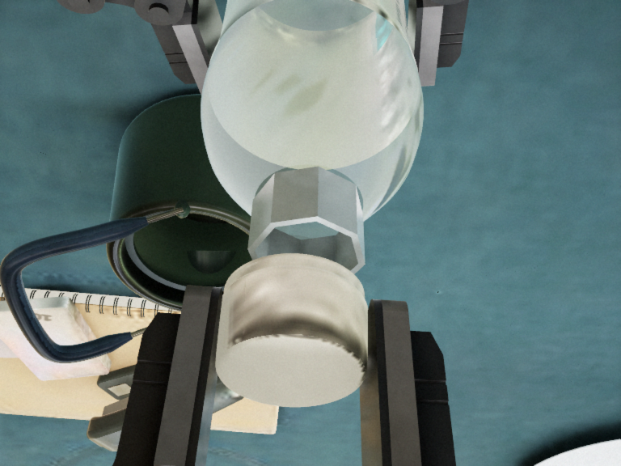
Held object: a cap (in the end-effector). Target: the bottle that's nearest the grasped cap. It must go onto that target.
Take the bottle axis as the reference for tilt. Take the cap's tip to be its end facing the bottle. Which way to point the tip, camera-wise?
Away from the camera.

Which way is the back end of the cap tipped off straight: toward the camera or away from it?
The back end is tipped away from the camera.

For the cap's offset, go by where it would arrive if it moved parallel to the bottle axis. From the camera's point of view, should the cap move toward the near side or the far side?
Toward the near side.

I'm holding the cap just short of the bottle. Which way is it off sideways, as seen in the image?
Left.

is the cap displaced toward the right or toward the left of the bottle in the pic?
toward the left

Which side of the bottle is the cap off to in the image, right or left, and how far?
Left, 2.3 mm
